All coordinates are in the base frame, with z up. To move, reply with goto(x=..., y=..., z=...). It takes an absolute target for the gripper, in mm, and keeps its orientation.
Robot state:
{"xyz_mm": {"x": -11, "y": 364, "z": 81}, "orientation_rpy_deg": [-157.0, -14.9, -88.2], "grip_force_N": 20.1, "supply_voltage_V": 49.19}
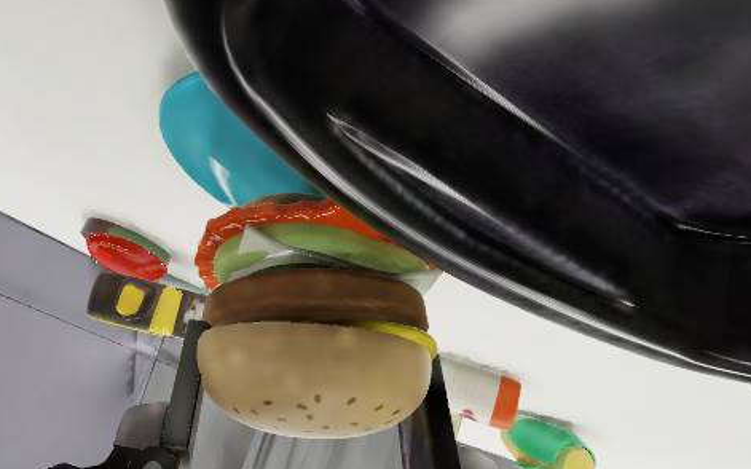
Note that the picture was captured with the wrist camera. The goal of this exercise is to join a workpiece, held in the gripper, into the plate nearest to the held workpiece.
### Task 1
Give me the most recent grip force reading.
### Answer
20.1 N
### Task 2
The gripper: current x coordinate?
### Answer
-11 mm
